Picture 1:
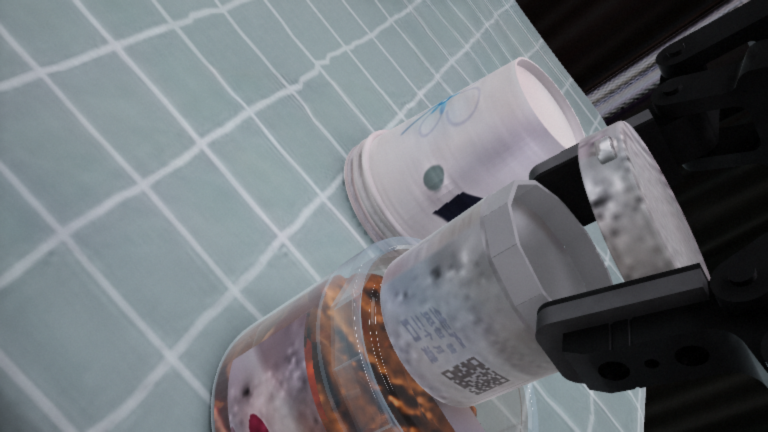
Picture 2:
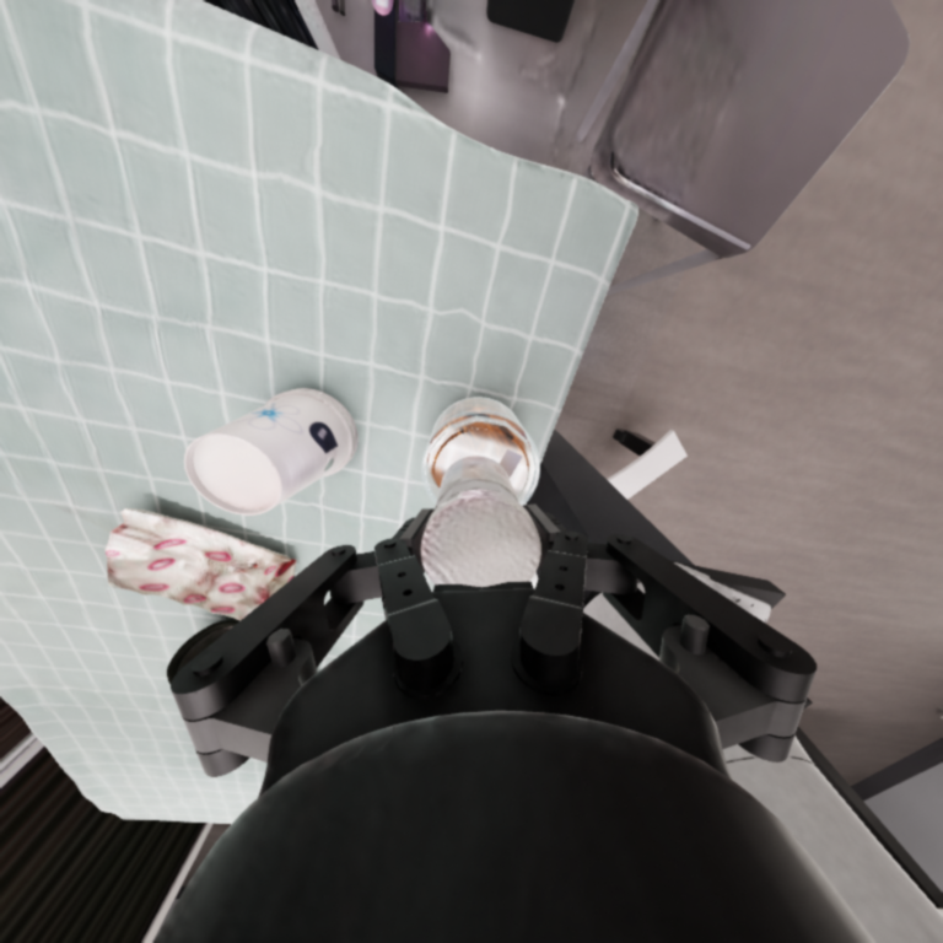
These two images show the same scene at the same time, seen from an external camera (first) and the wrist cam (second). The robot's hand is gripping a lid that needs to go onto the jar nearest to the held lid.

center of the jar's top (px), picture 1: [567, 259]
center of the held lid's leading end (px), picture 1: [629, 238]
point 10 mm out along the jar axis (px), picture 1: [600, 241]
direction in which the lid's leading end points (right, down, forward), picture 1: [-0.80, 0.40, 0.46]
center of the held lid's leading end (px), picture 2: [480, 541]
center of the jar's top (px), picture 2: [478, 526]
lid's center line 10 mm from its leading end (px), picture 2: [480, 553]
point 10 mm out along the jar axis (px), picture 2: [479, 538]
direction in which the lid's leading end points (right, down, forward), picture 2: [0.00, -0.29, 0.96]
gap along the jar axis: 16.1 mm
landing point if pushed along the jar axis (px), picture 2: [478, 522]
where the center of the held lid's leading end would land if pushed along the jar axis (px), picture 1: [574, 266]
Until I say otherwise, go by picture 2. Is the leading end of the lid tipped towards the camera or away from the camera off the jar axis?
away
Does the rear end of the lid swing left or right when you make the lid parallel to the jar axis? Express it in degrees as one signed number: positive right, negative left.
+1
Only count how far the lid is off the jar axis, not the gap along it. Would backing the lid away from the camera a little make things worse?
No
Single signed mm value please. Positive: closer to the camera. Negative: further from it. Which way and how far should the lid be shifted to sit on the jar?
-3.1
